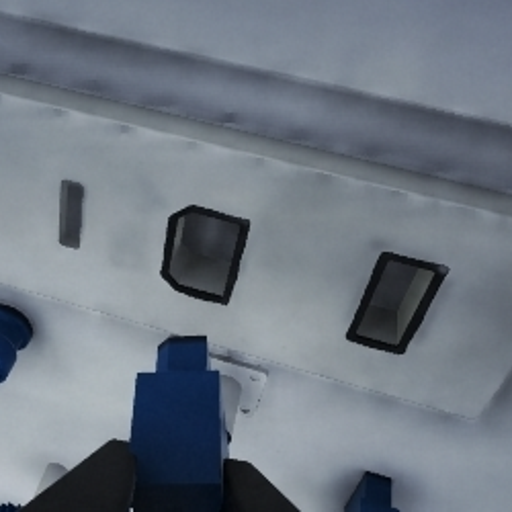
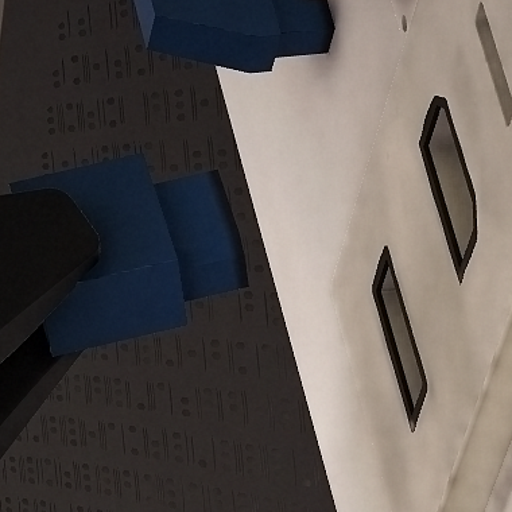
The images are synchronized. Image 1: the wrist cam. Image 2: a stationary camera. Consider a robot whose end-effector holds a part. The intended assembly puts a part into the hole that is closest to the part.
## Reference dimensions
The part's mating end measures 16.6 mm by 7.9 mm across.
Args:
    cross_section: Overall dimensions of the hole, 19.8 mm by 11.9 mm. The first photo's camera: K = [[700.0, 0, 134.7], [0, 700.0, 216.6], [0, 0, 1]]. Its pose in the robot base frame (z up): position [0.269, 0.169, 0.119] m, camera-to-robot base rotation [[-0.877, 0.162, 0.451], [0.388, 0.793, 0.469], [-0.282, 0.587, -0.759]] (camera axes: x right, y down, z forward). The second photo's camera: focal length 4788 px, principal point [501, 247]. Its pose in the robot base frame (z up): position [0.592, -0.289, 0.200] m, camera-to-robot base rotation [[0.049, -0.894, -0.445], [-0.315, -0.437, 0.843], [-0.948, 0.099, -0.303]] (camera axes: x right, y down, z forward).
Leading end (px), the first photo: [186, 371]
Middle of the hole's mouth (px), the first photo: [201, 255]
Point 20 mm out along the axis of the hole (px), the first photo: [177, 327]
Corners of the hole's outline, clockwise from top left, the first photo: [179, 208], [241, 224], [222, 299], [166, 283]
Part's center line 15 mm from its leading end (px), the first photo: [184, 451]
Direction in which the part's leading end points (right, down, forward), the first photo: [0.08, -0.61, 0.79]
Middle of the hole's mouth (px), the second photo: [449, 181]
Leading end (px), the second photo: [231, 222]
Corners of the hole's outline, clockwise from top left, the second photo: [440, 93], [477, 217], [459, 269], [423, 146]
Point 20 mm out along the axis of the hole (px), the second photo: [302, 196]
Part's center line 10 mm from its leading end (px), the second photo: [156, 240]
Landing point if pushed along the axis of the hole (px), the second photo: [445, 201]
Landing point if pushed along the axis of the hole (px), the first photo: [220, 258]
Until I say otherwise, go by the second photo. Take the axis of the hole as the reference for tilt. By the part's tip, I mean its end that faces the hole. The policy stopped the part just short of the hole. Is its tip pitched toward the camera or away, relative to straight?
Its tip is pitched toward the camera.
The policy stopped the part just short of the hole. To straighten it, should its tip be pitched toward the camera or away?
Its tip should be pitched away from the camera.
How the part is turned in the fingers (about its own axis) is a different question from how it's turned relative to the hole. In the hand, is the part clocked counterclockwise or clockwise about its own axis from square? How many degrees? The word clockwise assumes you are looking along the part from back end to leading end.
15° counterclockwise
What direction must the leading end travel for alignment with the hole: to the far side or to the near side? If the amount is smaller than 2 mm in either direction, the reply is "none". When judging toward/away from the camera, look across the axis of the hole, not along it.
Near side
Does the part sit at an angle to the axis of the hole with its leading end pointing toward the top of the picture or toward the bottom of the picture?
Up
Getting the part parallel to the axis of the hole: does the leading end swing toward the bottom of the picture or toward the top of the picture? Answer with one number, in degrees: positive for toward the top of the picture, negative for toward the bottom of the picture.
-7
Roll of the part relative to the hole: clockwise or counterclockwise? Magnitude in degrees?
15° counterclockwise
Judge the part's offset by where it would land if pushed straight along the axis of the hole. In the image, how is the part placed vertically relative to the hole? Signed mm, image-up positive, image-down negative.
-2.5 mm
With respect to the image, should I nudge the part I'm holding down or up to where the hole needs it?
up
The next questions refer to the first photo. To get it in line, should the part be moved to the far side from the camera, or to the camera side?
To the far side from the camera, 0.8 mm.
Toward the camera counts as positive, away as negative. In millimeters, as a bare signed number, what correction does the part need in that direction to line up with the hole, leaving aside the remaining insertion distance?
-0.8
